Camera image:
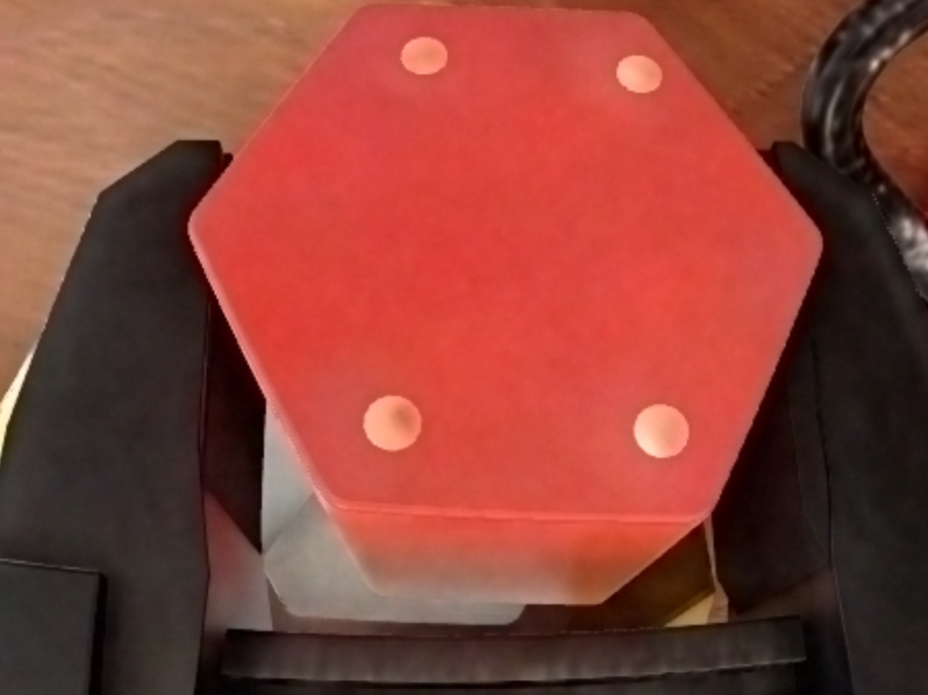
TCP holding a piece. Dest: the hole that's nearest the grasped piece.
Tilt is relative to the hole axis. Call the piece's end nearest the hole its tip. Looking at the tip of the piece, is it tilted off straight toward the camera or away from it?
Away

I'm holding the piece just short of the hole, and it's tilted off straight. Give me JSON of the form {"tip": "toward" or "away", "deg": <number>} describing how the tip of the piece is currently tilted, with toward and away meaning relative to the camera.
{"tip": "away", "deg": 18}

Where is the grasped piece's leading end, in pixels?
(486, 418)

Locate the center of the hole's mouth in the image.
(405, 461)

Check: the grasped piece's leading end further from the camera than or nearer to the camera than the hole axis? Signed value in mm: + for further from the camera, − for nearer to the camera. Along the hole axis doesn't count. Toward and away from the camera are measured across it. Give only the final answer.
-2.0

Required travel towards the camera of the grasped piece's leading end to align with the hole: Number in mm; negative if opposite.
-2.0

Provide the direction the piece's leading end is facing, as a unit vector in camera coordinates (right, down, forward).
[-0.06, 0.56, 0.83]

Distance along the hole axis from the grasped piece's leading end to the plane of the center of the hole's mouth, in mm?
8.5 mm

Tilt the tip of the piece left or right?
Right

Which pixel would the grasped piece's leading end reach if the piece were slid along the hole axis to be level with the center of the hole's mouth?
(491, 464)

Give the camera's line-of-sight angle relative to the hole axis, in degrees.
33
